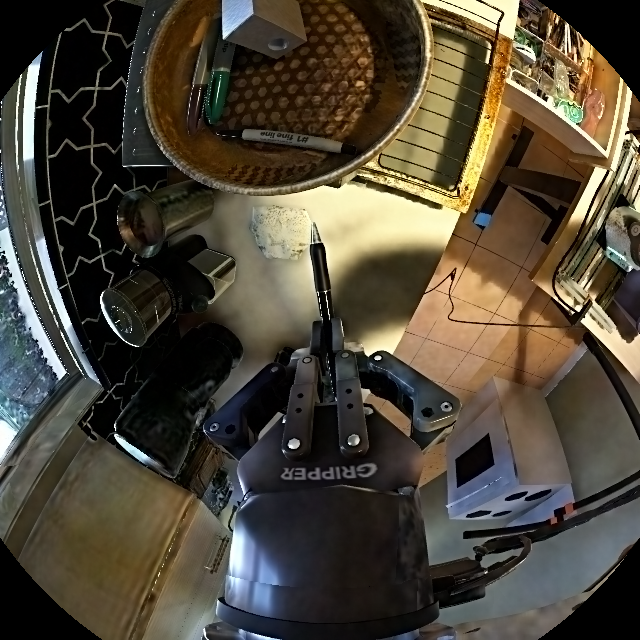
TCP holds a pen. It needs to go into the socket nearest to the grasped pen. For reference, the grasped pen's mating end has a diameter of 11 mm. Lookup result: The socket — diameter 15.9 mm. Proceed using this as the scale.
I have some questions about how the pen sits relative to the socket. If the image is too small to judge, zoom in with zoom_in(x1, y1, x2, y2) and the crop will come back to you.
zoom_in(90, 0, 480, 390)
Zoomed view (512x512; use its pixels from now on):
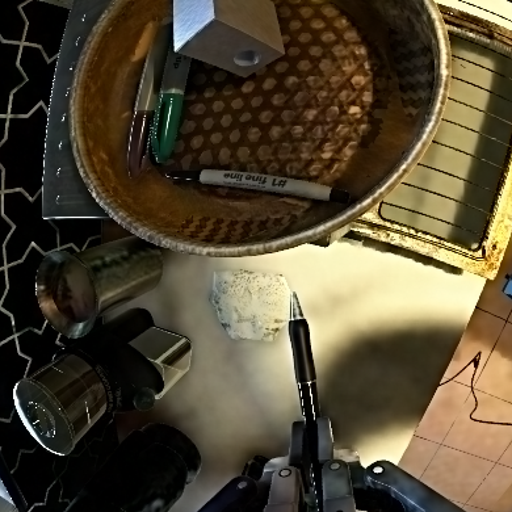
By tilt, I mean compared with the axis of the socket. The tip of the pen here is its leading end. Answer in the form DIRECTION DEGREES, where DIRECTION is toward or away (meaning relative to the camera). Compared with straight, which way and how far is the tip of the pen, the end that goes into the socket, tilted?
away 2.7
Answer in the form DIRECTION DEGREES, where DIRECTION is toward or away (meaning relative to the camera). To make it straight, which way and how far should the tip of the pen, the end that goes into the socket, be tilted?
toward 2.7
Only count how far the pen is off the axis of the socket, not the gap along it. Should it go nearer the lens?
Yes
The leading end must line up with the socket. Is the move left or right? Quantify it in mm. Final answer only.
4.6 mm left
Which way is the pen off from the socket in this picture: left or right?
right
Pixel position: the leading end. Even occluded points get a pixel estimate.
[293, 292]
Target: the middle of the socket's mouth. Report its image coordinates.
[247, 58]
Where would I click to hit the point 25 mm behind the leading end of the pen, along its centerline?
[300, 338]
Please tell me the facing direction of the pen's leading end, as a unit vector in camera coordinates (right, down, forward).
[-0.15, -0.95, -0.26]
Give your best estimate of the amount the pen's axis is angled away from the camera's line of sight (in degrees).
84.4
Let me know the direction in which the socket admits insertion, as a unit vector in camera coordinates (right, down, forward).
[-0.15, -0.94, -0.31]
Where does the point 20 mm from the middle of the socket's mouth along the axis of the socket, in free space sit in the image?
[251, 80]
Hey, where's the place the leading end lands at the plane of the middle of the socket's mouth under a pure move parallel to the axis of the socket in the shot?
[255, 60]
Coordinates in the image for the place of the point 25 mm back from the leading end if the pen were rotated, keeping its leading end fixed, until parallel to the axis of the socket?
[300, 338]
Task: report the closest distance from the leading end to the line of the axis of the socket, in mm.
5.7
